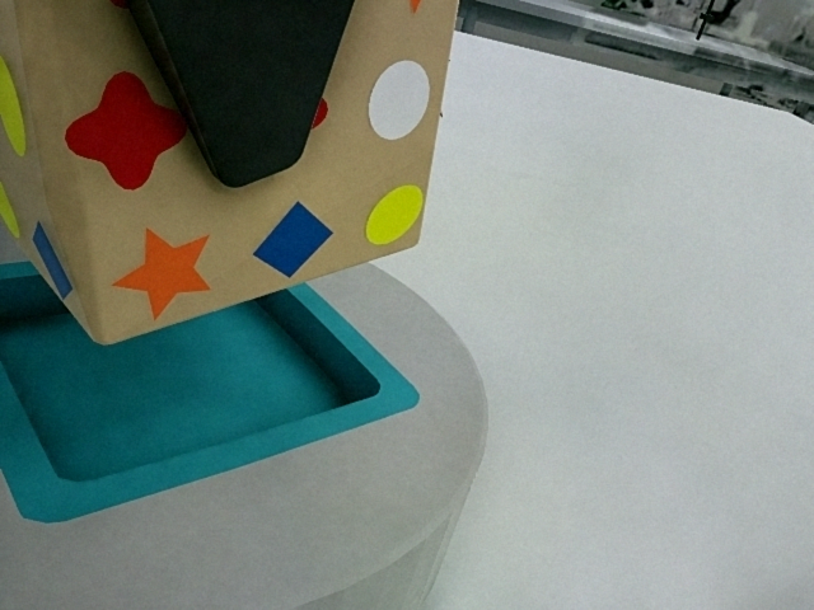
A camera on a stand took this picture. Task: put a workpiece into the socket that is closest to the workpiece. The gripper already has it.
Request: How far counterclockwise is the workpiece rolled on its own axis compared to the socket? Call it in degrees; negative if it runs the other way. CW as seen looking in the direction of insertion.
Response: 3
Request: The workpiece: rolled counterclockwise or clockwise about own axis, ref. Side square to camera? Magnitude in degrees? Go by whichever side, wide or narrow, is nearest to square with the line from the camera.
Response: 27 degrees counterclockwise
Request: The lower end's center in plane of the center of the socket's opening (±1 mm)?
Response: No
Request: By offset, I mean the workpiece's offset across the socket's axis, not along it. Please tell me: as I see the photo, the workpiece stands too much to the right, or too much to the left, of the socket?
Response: Too much to the right
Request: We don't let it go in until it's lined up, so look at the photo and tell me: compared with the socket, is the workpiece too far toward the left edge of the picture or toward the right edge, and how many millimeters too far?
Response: Toward the right edge, 0.9 mm
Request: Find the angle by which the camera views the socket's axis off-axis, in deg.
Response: 56
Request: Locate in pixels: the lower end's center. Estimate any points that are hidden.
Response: (196, 217)
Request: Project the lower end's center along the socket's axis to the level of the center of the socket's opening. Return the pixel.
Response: (185, 337)
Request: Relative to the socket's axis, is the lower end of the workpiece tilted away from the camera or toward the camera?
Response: Away
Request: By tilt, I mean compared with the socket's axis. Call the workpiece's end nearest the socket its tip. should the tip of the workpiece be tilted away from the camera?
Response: no
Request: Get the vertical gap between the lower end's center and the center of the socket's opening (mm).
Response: 25.1
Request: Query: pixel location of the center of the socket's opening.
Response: (180, 337)
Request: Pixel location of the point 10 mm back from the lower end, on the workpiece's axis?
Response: (193, 163)
